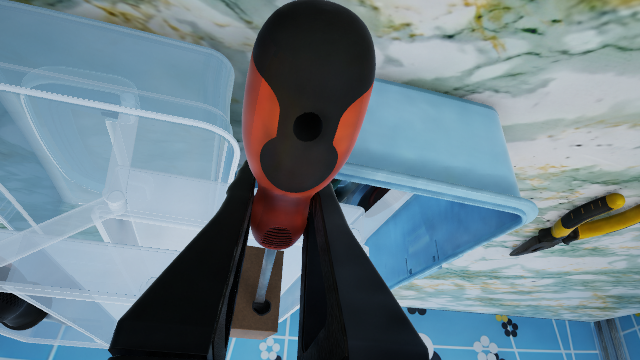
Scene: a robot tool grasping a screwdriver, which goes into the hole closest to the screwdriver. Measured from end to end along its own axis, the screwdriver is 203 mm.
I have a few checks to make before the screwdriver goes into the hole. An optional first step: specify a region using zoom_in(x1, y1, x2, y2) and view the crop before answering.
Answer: zoom_in(210, 260, 310, 360)
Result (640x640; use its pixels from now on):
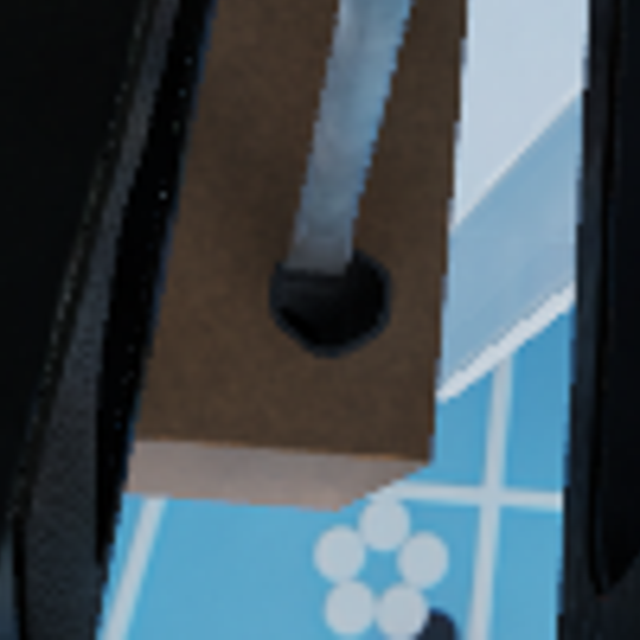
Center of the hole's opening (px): x=331, y=295
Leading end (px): x=311, y=280
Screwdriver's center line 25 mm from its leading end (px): x=330, y=194
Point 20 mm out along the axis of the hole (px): x=377, y=257
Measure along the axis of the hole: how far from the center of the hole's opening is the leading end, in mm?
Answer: Can't tell exactly from nearly end-on: probably 0 to 12 mm. A side view would help.
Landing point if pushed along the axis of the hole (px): x=305, y=285
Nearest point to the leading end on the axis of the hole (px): x=337, y=290
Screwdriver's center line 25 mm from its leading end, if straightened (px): x=368, y=230
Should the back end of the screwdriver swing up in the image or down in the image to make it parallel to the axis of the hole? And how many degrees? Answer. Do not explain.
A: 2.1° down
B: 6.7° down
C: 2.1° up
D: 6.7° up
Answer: B
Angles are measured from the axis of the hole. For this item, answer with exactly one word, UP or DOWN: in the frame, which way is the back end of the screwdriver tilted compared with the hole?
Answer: UP
